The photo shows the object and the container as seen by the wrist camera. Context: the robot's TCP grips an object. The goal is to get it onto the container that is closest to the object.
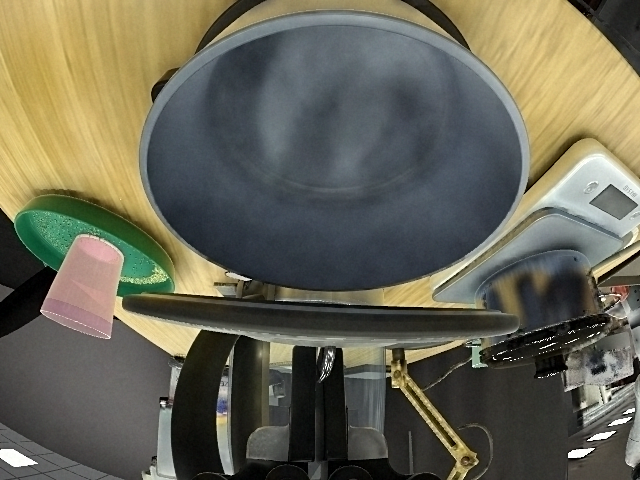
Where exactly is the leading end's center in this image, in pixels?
(320, 314)
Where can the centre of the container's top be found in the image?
(335, 219)
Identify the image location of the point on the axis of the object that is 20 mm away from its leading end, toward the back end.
(317, 373)
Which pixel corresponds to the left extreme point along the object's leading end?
(158, 298)
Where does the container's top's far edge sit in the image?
(332, 292)
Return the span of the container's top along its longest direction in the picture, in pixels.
392 px
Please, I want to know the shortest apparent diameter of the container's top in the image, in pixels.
275 px
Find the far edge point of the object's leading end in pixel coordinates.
(324, 317)
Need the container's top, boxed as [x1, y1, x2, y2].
[138, 14, 529, 292]
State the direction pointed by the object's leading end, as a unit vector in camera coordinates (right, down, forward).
[0.05, -0.96, 0.27]
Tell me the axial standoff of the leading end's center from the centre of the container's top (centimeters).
2.4 cm
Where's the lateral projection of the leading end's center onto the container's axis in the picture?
(335, 293)
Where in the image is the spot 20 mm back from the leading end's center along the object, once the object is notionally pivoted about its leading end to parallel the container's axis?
(319, 374)
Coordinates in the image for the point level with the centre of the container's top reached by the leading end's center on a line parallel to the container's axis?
(322, 250)
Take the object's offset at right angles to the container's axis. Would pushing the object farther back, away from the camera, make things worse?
Yes
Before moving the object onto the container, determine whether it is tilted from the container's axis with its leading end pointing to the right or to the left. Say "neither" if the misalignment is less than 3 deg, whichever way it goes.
neither
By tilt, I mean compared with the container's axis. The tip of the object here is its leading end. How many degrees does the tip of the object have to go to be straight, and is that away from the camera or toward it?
15°, away from the camera
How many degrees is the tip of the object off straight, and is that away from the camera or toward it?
15°, toward the camera
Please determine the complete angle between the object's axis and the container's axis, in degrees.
16 deg
